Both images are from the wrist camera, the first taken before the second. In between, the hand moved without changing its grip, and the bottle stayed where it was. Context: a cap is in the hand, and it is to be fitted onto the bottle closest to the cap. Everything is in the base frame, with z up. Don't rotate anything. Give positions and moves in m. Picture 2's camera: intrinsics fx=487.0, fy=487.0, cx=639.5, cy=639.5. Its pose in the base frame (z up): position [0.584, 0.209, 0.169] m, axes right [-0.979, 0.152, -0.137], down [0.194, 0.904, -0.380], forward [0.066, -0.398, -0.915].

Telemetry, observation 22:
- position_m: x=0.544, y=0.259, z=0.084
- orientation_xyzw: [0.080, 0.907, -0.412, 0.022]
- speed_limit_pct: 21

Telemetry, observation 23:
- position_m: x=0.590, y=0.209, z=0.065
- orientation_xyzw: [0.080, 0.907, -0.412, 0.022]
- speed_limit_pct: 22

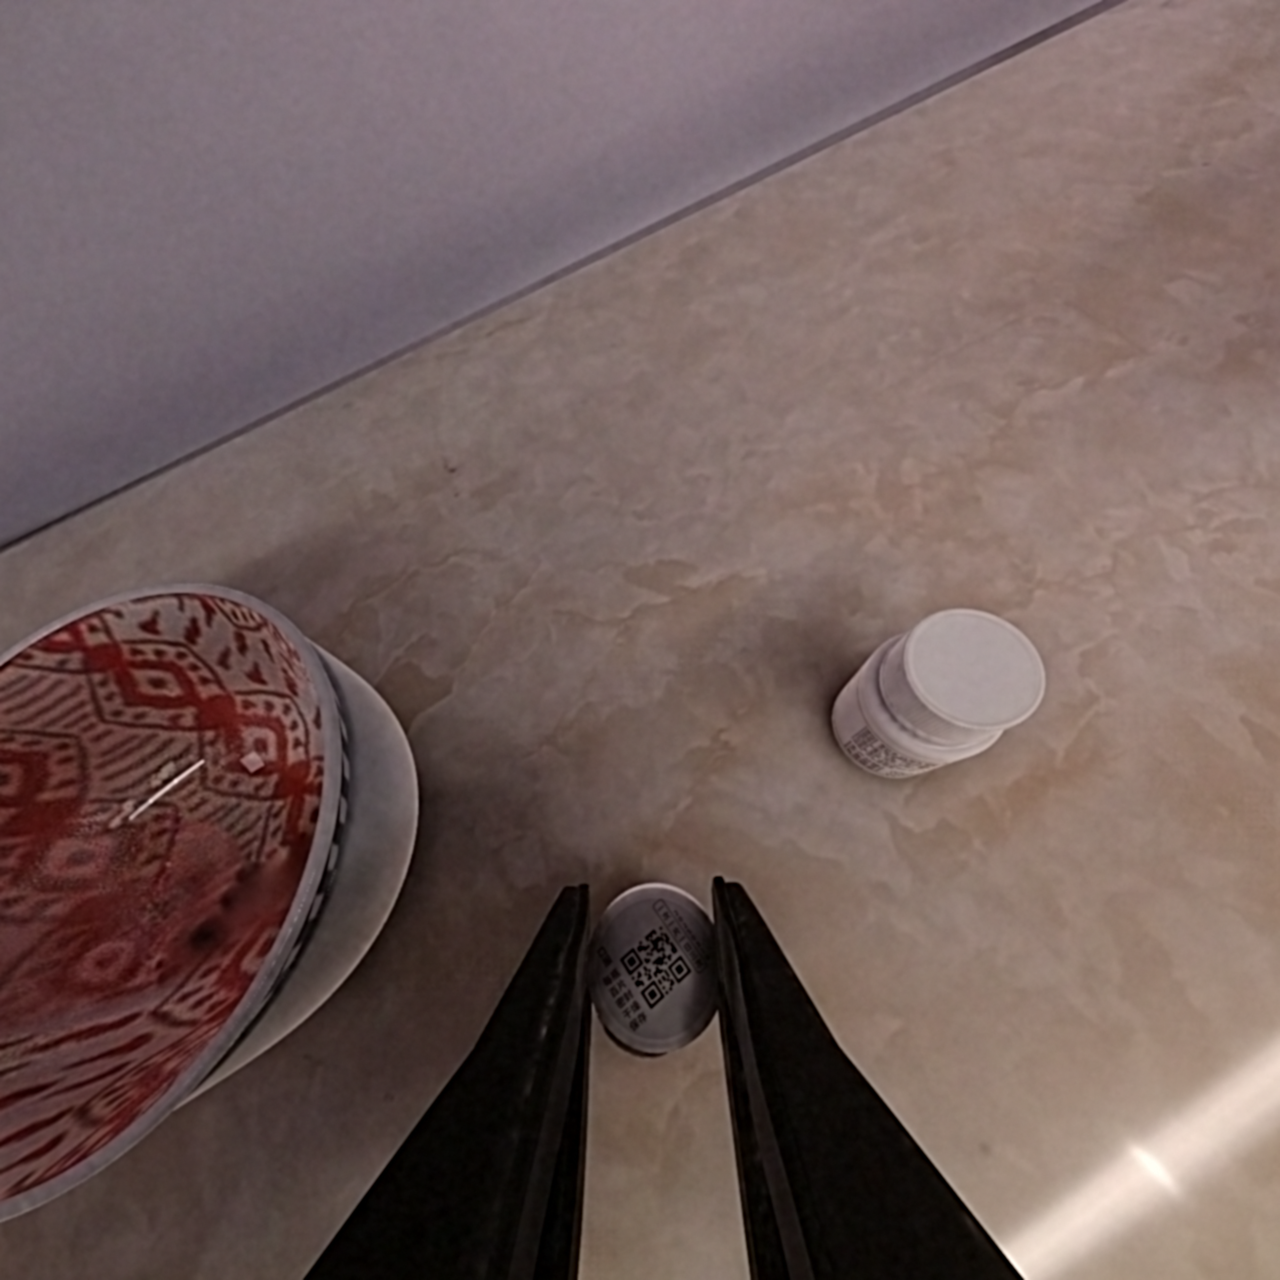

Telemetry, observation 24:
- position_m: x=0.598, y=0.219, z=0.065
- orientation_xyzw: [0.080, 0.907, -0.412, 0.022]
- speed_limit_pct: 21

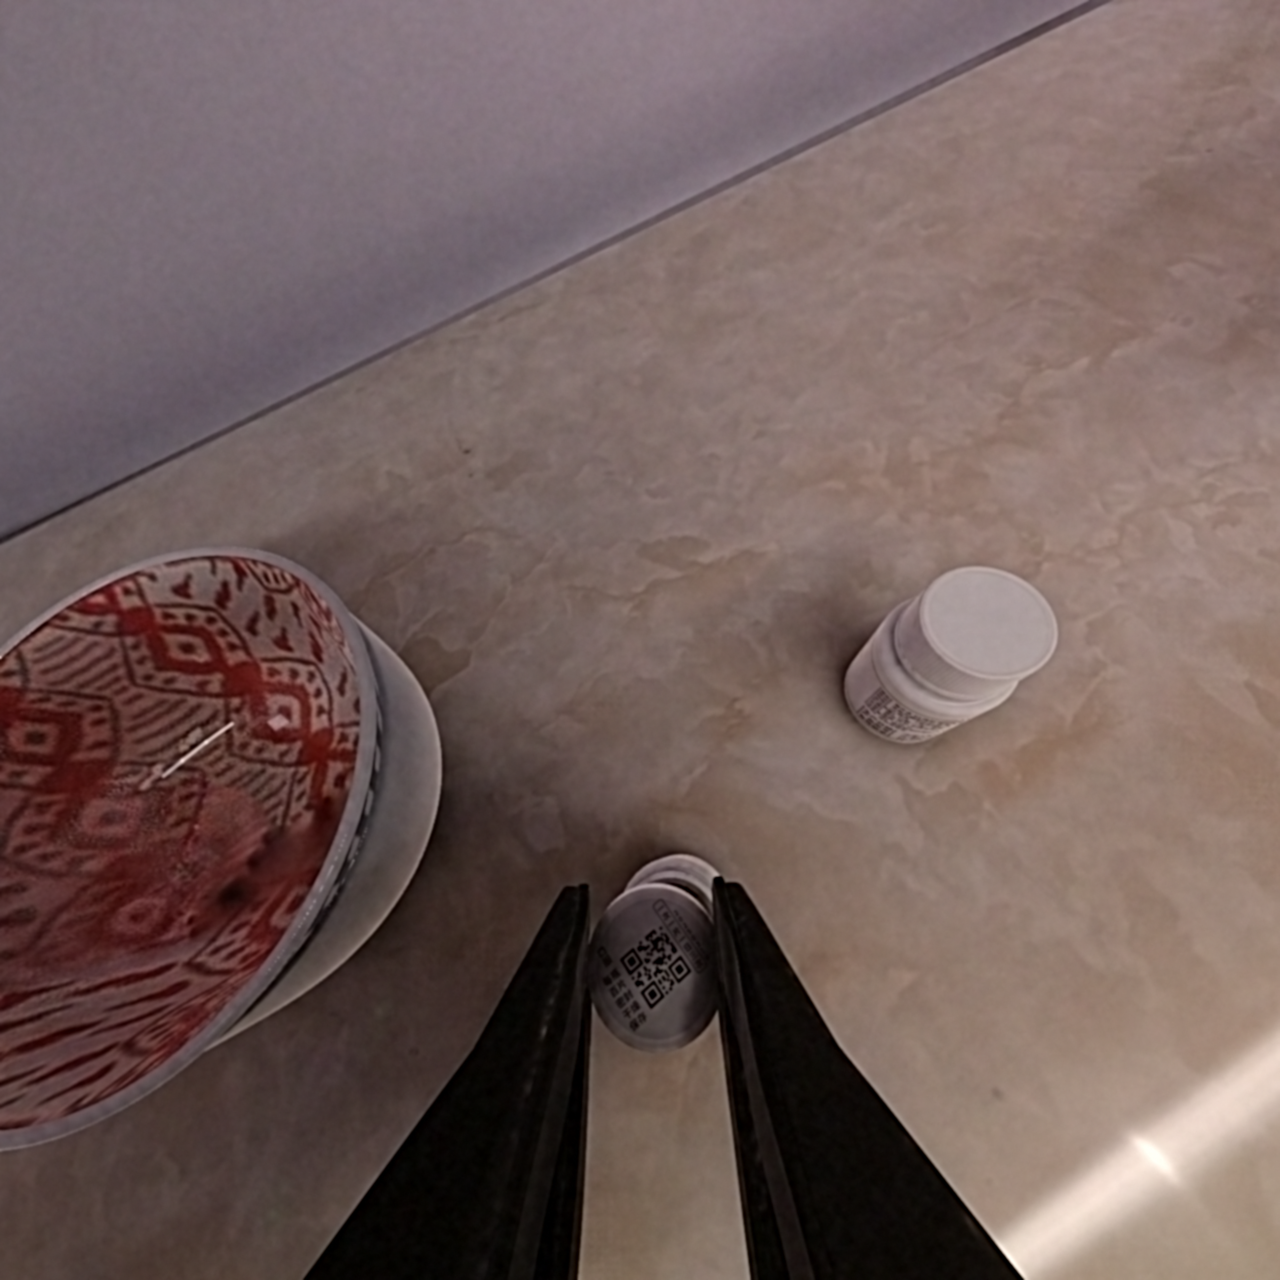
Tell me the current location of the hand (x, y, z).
x=0.598, y=0.219, z=0.065

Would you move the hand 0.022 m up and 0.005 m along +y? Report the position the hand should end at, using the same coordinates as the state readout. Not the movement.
x=0.598, y=0.224, z=0.087

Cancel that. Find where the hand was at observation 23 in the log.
x=0.590, y=0.209, z=0.065
